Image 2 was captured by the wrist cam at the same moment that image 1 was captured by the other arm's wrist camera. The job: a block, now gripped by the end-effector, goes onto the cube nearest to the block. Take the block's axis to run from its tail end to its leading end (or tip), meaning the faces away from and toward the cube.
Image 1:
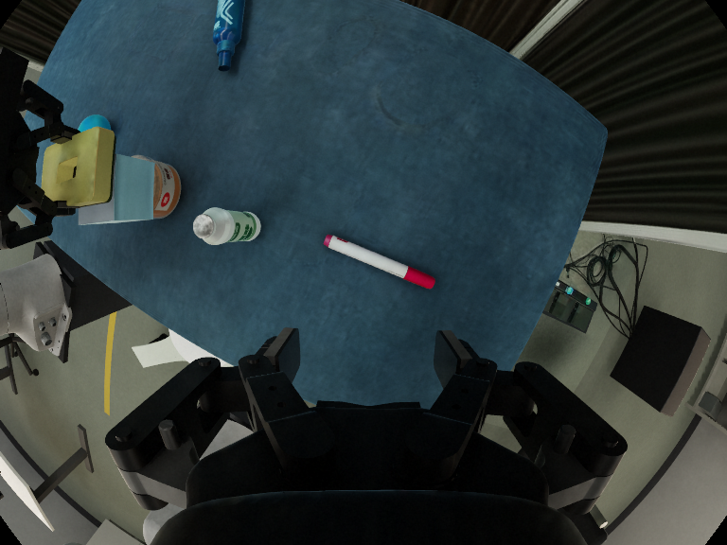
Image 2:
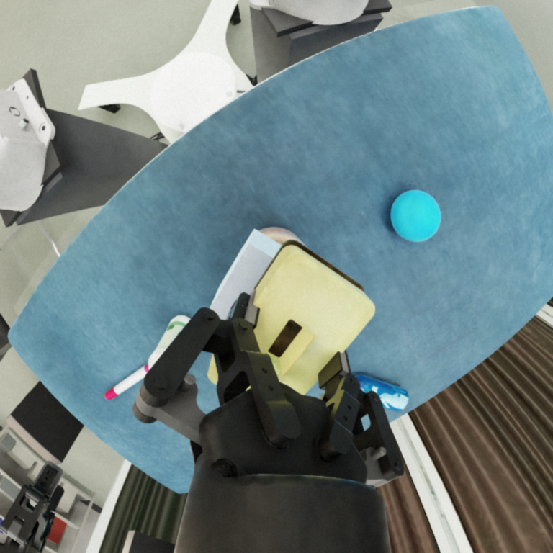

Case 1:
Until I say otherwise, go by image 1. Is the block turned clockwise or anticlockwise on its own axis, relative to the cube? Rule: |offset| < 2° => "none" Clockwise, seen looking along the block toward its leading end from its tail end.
none
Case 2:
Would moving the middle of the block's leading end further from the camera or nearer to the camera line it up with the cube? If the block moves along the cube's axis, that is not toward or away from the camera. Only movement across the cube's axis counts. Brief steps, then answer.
Image 1: leading end at [83, 175], cube at [94, 190]
Image 2: leading end at [285, 322], cube at [265, 304]
Let g be the gap along the axis, d the offset away from image 1's camera, and s the offset downward in image 1
s ≈ -15.5 mm
In image 1 it looks 16.1 mm out along the axis: 0.78 g + 0.62 d + 0.02 s = 16.1
In image 2 it looks 13.0 mm out along the axis: 0.42 g - 0.68 d - 0.59 s = 13.0
Solving: g = 17.1 mm, d = 4.9 mm
So: nearer
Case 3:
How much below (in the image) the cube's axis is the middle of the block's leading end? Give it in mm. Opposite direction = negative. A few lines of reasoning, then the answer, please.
Leading end at [83, 175], cube at [94, 190]
Gap along the axis ≈ 17.0 mm
Pushed straight on, it lands at [94, 176]
Its miss has a component of 14.5 px toward the top of the picture
Scale that way ≈ 0.93 px/mm
Offset = 14.5 / 0.93 = 15.6 mm
So: -15.6
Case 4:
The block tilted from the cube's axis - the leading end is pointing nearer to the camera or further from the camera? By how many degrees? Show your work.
Leading end at [83, 175]
20 mm back along its center line: [69, 173]
If it were straight, that would be at [69, 173]
The difference has a component of 0.0 px nearer to the camera
At about 0.47 px/mm, that's 0.0 / 0.47 = 0.0 mm
Its tail end leans asin(0.0 / 20) = 0° that way
So: 0°
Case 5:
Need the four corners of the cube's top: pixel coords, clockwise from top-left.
[79, 164], [116, 153], [114, 220], [78, 225]
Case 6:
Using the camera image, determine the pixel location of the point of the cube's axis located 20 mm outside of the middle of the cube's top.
[81, 190]
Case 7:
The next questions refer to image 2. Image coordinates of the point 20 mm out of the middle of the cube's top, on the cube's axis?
[265, 316]
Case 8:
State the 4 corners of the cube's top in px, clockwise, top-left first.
[248, 242], [328, 290], [279, 355], [205, 317]
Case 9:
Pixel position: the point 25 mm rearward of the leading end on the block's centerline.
[287, 341]
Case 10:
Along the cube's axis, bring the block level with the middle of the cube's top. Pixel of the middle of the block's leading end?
[284, 312]
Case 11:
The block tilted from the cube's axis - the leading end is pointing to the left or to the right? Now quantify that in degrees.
0°
